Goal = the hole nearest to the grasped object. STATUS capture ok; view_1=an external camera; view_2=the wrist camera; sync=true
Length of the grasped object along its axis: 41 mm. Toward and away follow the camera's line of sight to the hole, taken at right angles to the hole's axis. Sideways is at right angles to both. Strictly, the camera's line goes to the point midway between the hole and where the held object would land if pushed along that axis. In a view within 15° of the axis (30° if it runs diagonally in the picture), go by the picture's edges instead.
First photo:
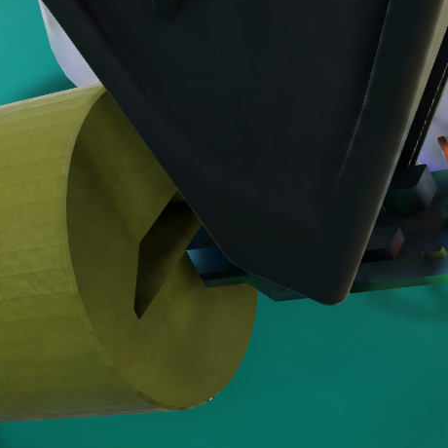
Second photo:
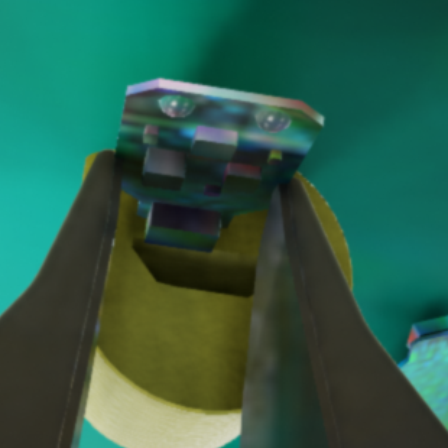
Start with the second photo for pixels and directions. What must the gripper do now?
Shift the grasped object 0.6 cm right and 0.2 cm to the near side. Then push it straight in.
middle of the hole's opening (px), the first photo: (168,239)
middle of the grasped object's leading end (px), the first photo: (207,243)
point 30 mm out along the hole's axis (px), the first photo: (425,200)
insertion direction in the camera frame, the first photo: [-0.70, 0.18, 0.69]
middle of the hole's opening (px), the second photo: (213,270)
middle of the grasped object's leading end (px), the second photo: (179,232)
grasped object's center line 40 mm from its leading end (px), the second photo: (227,111)
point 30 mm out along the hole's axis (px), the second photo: (256,197)
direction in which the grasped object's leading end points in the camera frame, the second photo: [-0.09, 0.31, 0.95]
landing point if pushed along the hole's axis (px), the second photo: (178,234)
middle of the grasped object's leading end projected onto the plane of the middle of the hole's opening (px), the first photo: (202,244)
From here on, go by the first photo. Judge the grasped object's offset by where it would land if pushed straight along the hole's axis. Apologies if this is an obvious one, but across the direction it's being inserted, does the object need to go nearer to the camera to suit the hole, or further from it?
nearer
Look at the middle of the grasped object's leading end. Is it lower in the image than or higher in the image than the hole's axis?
lower
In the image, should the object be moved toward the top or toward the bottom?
Top
